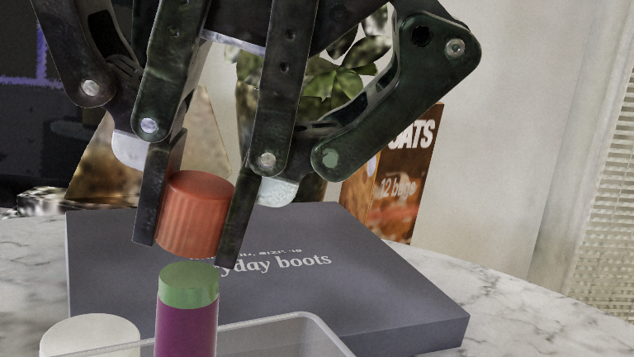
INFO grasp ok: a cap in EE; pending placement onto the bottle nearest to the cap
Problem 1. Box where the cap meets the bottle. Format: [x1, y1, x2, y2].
[60, 150, 250, 340]
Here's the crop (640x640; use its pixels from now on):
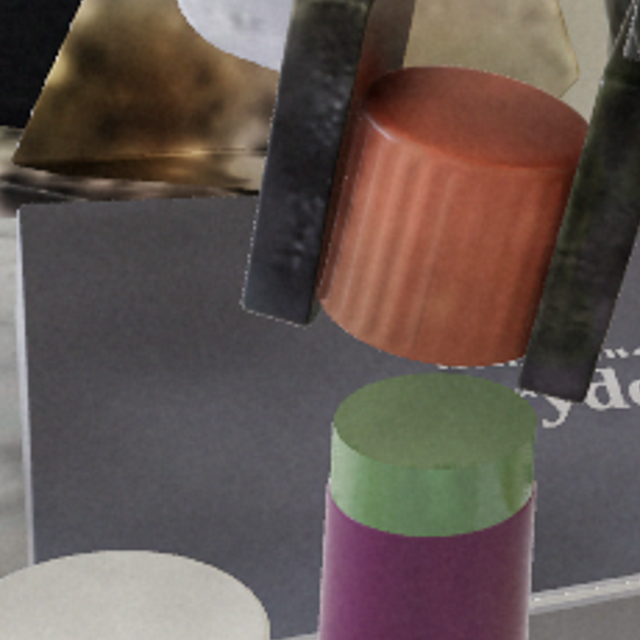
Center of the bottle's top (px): [436, 418]
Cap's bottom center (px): [435, 304]
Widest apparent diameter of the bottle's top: 205 px
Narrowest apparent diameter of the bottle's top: 97 px
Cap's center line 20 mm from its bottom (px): [480, 129]
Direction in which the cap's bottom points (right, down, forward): [-0.30, 0.89, 0.33]
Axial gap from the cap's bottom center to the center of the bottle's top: 12.3 mm
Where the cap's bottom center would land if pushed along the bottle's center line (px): [429, 412]
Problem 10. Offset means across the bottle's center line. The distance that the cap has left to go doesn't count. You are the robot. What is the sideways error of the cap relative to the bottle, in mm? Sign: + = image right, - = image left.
-0.8 mm
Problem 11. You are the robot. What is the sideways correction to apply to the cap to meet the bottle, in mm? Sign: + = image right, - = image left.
+0.8 mm
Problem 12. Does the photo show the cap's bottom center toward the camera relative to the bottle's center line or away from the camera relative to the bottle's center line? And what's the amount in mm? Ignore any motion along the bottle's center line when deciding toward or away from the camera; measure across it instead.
Away, 1.3 mm
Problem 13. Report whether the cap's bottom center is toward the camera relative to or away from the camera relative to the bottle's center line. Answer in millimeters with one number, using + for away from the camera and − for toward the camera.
1.3
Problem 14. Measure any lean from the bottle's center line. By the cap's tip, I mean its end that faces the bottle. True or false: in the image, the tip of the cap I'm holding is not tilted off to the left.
False
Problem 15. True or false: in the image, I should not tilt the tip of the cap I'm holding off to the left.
True
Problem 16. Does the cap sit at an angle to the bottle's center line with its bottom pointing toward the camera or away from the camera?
Away
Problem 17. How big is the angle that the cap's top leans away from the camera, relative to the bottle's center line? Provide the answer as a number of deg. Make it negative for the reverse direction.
-5
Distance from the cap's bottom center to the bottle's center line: 1.5 mm
